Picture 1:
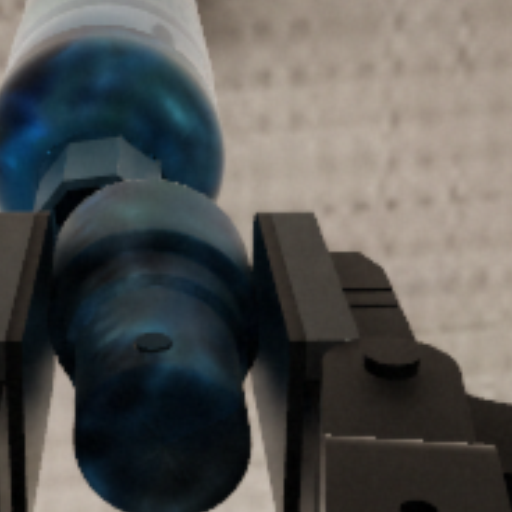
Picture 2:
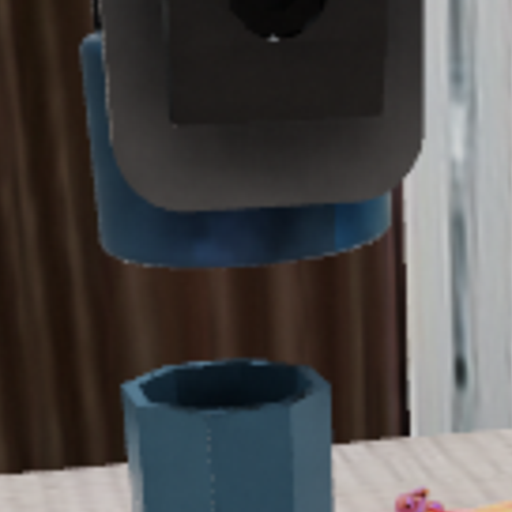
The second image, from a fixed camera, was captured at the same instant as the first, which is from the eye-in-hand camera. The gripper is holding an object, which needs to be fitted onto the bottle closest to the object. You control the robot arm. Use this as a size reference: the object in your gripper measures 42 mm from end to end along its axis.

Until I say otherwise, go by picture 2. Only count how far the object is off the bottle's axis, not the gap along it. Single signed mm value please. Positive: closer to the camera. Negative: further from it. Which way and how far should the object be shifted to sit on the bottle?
-6.7
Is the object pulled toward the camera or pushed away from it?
pulled
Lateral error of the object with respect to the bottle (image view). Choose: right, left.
Right
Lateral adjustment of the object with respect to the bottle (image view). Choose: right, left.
Left
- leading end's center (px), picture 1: (151, 267)
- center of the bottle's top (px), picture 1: (99, 240)
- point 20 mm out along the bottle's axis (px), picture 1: (94, 303)
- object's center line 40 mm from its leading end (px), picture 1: (151, 435)
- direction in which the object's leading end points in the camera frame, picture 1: [-0.01, -0.35, 0.93]
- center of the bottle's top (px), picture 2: (223, 383)
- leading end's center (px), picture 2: (247, 239)
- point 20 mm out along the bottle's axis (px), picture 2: (209, 156)
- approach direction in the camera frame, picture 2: [0.04, 0.92, 0.40]
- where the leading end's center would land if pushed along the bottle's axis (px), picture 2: (256, 403)
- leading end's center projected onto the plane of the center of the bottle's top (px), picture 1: (150, 225)
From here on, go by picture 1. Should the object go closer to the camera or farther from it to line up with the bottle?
Farther
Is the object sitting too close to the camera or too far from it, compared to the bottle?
Too close
